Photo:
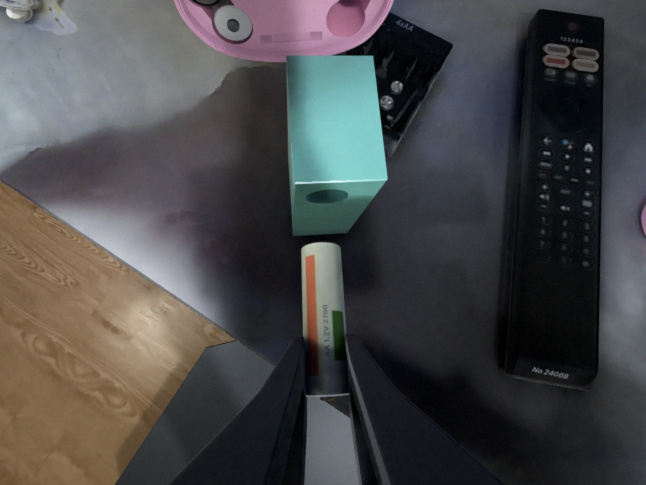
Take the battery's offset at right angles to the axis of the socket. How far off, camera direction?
12.3 mm too close to the camera.
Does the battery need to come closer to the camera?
No.
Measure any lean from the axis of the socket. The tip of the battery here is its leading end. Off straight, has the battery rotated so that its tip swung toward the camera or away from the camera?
Away from the camera
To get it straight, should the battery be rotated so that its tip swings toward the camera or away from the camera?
Toward the camera
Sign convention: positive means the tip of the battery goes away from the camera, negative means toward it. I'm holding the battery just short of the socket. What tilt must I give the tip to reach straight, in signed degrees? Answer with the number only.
-11
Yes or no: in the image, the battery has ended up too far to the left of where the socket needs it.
Yes
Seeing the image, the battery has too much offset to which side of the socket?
The left
